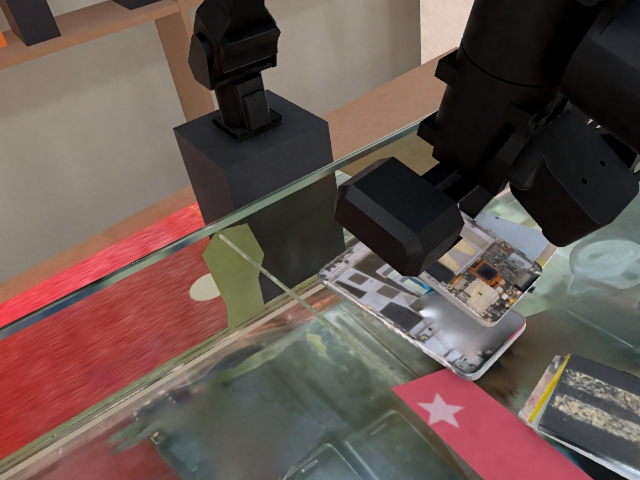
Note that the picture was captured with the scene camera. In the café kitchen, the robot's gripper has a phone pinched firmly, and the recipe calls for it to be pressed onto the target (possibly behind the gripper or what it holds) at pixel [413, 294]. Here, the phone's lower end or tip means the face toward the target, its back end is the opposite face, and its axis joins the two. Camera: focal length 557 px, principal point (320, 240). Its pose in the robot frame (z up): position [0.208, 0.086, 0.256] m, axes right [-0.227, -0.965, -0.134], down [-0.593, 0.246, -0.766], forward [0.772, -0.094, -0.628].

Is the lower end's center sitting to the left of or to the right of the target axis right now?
Right
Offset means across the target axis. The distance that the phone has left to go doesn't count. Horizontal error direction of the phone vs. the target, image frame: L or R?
R
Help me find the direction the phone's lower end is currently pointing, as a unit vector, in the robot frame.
[0.23, 0.15, -0.96]
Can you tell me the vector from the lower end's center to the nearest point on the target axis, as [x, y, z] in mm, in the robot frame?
[-14.9, 23.0, 0.0]
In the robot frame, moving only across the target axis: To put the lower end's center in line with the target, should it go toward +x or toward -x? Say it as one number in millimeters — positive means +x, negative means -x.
-15
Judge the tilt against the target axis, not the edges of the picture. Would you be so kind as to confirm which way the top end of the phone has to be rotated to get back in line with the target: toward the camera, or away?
Away
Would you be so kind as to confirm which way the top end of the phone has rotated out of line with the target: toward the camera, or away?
Toward
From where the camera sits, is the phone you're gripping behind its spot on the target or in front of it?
Behind
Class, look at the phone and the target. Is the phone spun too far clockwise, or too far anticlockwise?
anticlockwise
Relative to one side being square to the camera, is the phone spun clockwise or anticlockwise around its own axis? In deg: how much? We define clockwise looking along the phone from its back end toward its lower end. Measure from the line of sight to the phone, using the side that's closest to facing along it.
Clockwise, 23°
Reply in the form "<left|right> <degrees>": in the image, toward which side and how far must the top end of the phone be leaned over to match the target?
left 13
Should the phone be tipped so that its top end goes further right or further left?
left
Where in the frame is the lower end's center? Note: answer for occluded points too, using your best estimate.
(435, 242)
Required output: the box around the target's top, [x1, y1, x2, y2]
[311, 231, 533, 380]
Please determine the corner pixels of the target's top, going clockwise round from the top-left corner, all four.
(311, 273), (370, 231), (533, 318), (473, 380)
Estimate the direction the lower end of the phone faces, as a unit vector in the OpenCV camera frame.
[-0.07, 0.64, 0.77]
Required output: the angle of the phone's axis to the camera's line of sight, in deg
42°
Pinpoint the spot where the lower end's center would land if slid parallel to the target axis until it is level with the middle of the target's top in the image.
(435, 273)
